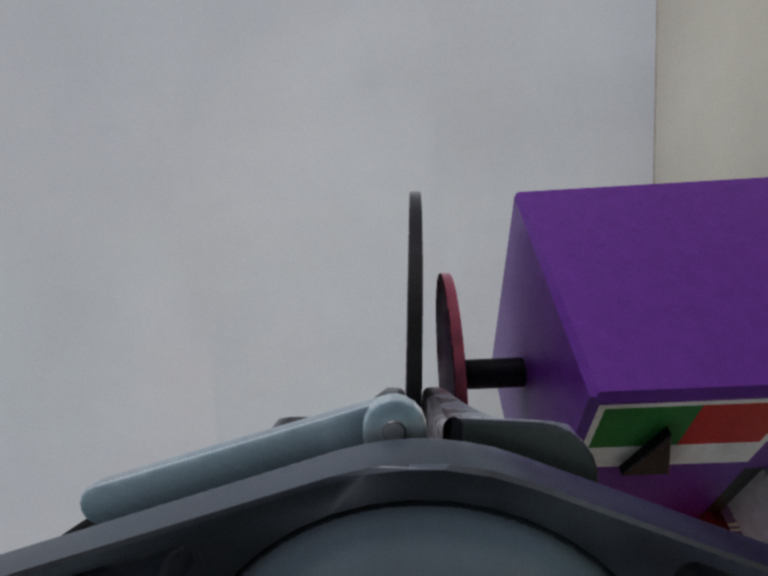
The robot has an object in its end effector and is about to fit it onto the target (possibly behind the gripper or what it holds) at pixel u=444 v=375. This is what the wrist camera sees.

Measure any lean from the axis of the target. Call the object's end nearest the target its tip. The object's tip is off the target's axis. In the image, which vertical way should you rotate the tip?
Up
